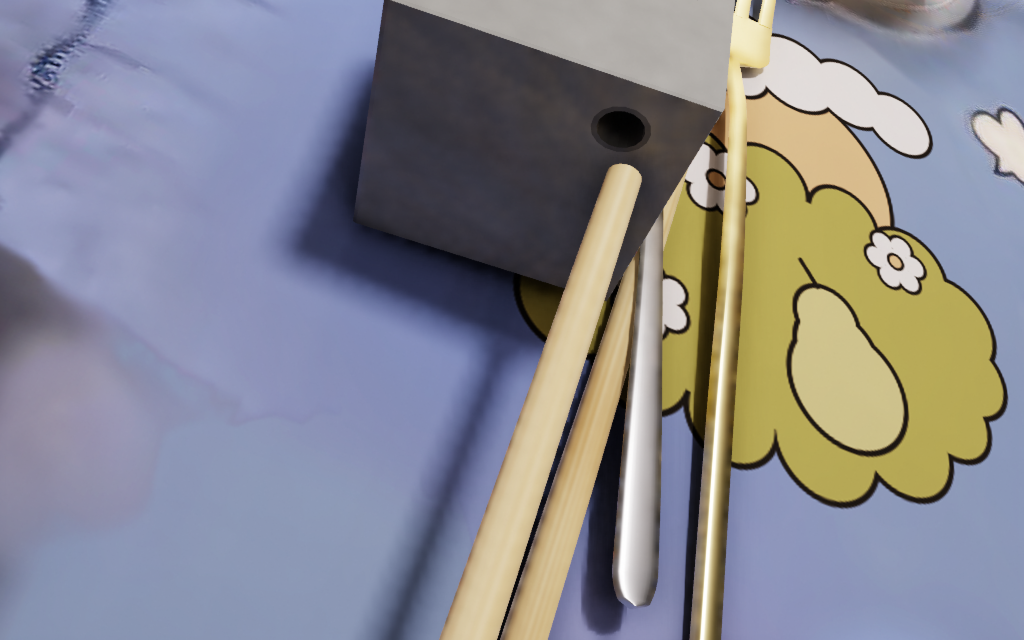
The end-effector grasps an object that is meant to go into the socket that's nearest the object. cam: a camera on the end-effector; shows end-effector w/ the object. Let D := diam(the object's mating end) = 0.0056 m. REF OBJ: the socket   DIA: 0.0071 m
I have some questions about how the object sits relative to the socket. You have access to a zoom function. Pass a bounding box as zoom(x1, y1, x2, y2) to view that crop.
zoom(540, 100, 770, 330)
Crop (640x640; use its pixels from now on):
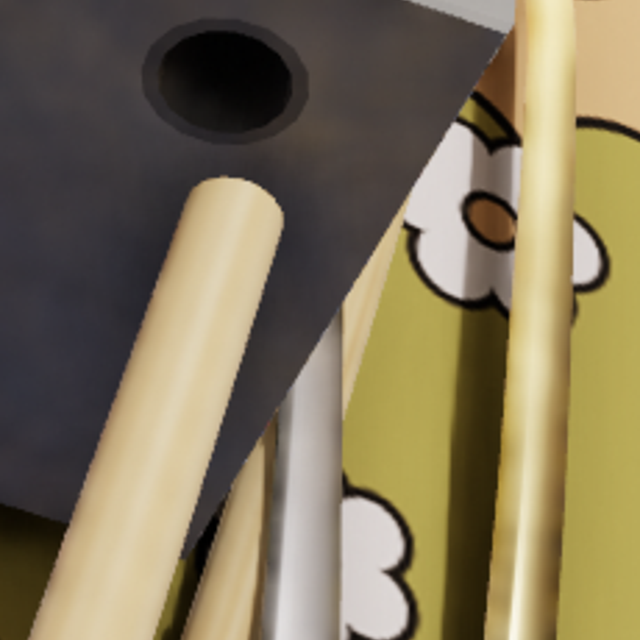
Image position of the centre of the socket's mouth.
(224, 83)
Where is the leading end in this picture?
(237, 203)
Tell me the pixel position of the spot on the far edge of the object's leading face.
(231, 237)
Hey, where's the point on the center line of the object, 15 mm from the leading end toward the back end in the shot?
(168, 410)
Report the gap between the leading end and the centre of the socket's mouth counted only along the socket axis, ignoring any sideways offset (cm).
0.37
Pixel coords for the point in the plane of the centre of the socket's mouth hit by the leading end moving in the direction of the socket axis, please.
(246, 156)
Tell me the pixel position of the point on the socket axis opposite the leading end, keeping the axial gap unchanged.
(215, 131)
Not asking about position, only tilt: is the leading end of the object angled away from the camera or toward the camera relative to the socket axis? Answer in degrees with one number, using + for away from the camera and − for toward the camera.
0
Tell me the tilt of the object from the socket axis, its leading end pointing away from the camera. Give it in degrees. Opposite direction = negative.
0
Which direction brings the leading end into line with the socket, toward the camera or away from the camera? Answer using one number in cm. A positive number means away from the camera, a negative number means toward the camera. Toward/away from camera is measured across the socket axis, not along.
-0.50
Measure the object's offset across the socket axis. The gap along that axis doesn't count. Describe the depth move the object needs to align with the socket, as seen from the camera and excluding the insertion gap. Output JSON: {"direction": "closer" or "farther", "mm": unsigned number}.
{"direction": "closer", "mm": 5.0}
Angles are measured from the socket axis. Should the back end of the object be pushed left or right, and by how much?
Right, 6°
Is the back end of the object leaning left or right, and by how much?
Left, 6°
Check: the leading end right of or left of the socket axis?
right
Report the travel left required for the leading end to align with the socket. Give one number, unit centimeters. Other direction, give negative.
0.19
